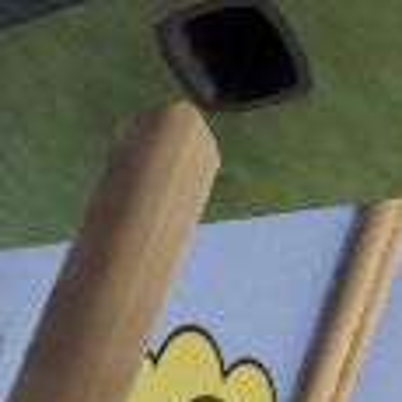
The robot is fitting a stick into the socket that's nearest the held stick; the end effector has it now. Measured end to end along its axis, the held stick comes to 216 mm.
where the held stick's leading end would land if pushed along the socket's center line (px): [220, 19]
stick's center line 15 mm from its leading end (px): [107, 301]
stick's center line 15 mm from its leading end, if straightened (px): [101, 312]
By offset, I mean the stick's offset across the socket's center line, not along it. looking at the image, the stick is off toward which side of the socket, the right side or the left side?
the left side
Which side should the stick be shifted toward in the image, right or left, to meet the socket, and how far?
Right, 2.0 mm
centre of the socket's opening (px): [232, 58]
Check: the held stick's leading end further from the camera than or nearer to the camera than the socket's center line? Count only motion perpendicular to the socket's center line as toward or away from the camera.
nearer
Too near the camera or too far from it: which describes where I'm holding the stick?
Too near the camera.
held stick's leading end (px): [174, 132]
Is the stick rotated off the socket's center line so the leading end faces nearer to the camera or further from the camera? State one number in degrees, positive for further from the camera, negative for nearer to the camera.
5.9
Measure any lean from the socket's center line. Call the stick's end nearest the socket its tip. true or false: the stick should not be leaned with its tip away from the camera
true
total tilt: 5.9°
